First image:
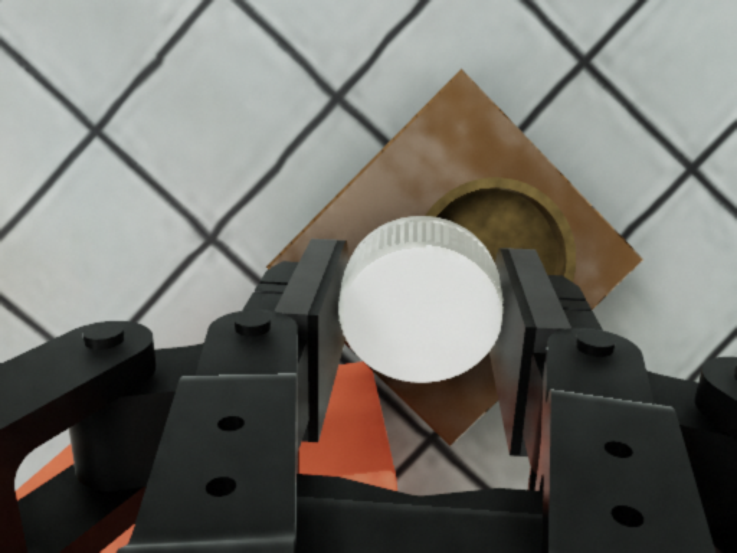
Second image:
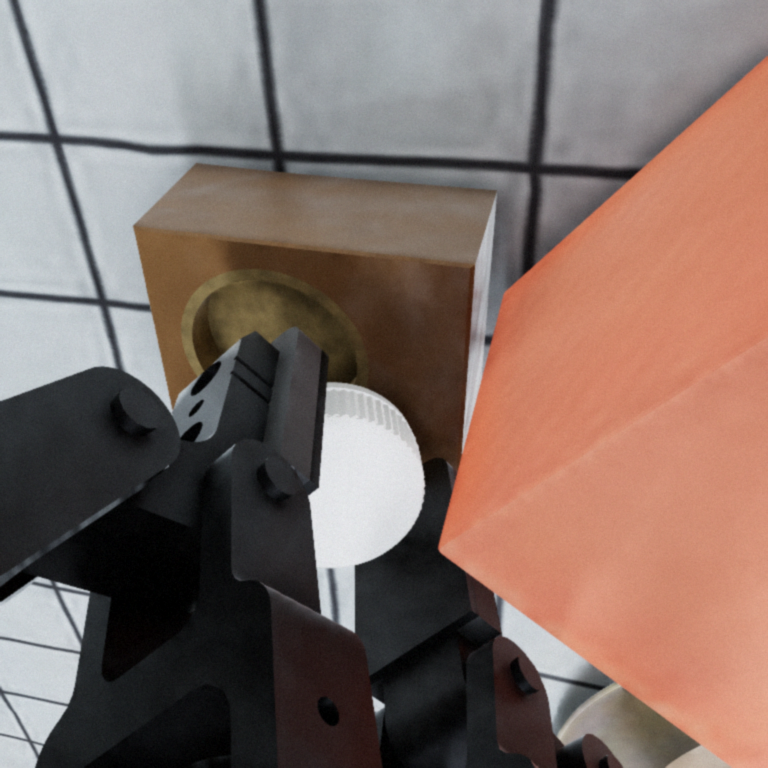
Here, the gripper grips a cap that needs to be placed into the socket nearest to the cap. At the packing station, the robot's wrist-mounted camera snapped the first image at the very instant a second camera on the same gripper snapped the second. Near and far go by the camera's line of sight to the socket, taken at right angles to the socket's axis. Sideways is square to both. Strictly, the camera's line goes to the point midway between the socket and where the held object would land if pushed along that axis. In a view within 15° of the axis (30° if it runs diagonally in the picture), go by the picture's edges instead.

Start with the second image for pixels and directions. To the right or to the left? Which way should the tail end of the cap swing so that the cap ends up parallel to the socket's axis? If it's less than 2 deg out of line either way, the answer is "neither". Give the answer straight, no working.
Left

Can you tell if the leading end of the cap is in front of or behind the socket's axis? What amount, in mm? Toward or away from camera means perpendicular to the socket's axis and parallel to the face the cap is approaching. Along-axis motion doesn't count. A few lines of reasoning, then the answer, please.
The second image: leading end at [330, 457], socket at [273, 355]
The first image: leading end at [420, 285], socket at [493, 261]
Let g be the gap along the axis, d the offset away from the second image's camera, and s the offset to the right in the second image
s ≈ 16.8 mm
In the second image it looks 10.3 mm out along the axis: 0.67 g + 0.74 d - 0.06 s = 10.3
In the first image it looks -10.4 mm out along the axis: 0.22 g - 0.71 d - 0.67 s = -10.4
Solving: g = 13.6 mm, d = 3.0 mm
So: Behind, 3.0 mm

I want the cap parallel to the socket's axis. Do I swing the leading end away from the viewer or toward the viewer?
Toward
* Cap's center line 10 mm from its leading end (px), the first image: [420, 312]
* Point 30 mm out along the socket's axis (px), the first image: [529, 277]
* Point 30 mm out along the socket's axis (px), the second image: [207, 469]
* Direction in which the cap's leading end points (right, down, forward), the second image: [-0.10, -0.46, 0.88]
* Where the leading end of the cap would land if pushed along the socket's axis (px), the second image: [351, 407]
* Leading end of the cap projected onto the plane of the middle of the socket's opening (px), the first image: [414, 277]
